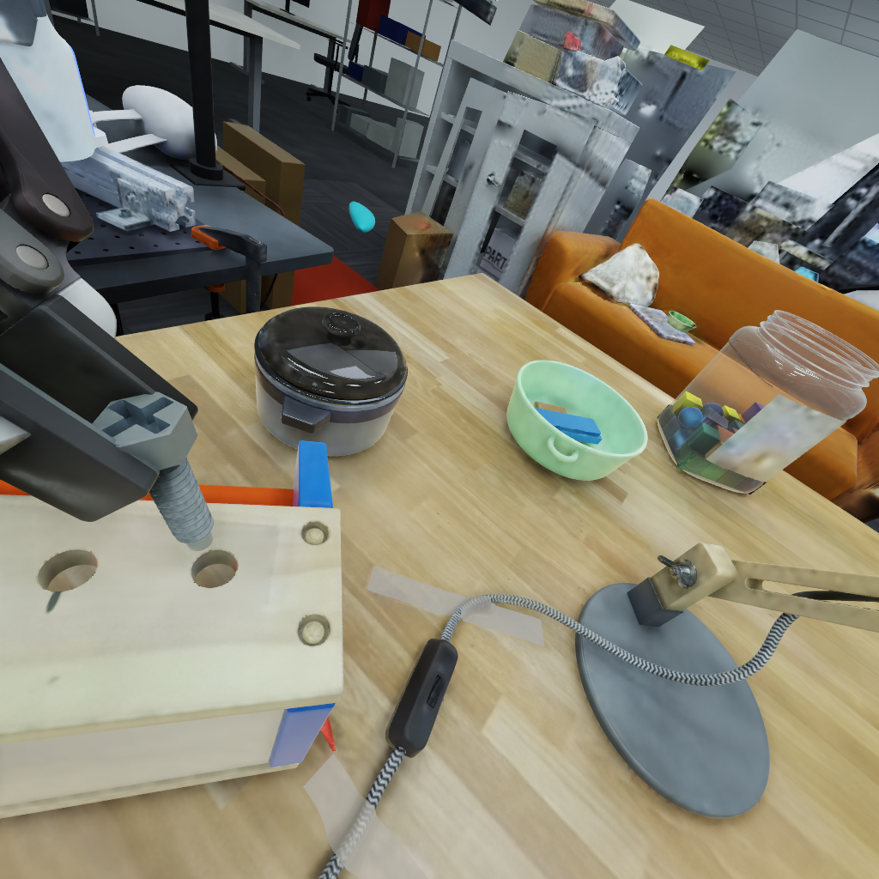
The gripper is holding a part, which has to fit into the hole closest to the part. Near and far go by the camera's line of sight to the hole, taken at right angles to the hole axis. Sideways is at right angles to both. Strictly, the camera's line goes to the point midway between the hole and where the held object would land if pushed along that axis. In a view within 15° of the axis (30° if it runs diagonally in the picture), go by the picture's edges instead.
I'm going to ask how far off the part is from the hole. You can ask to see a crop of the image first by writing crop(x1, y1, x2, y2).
crop(80, 440, 270, 630)
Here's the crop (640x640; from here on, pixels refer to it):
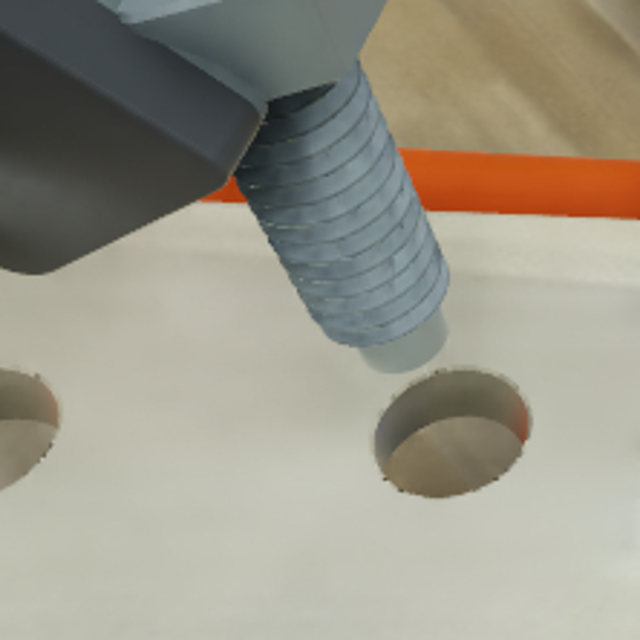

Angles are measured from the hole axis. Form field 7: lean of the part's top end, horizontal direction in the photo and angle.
Left, 11°

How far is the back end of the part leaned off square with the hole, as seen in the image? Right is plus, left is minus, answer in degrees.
-11°

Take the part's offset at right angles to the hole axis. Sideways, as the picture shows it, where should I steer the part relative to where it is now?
Further right

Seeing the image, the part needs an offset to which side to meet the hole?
The right

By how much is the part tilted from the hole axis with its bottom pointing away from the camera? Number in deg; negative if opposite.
-5

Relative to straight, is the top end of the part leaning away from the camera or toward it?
It leans 5 degrees away from the camera.

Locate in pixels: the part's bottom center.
x=406, y=342

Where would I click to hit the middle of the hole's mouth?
x=452, y=430

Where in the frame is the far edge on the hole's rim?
x=447, y=369

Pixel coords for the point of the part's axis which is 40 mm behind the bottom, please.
x=256, y=38

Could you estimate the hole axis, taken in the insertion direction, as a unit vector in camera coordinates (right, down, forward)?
[-0.32, 0.69, 0.65]

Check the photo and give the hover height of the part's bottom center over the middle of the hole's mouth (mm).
16.8 mm

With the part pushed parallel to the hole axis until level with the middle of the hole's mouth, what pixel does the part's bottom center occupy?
x=414, y=430

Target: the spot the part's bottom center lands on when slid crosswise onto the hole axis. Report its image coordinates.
x=447, y=342
